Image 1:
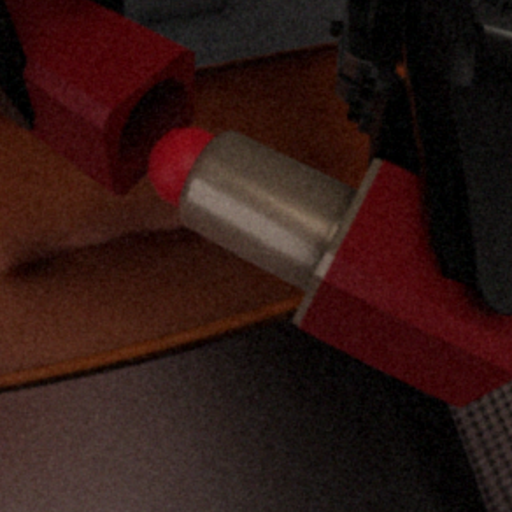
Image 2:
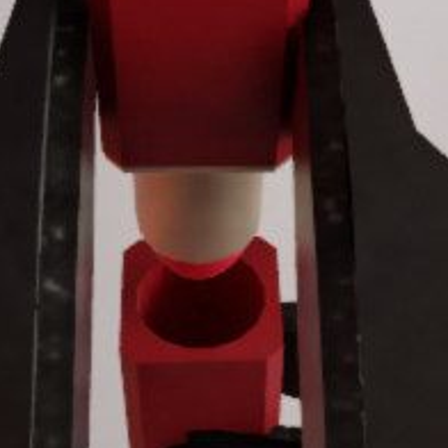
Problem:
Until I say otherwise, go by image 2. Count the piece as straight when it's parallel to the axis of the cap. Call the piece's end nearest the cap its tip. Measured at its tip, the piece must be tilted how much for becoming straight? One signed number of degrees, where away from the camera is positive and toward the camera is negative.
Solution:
-5°

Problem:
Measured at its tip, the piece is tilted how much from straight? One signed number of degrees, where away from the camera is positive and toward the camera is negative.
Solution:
+5°

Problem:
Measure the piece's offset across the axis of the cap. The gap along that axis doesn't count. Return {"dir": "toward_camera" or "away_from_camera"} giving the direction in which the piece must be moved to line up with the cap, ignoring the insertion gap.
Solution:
{"dir": "toward_camera"}

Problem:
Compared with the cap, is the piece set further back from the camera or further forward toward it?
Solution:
Further back

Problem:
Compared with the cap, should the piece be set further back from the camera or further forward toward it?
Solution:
Further forward
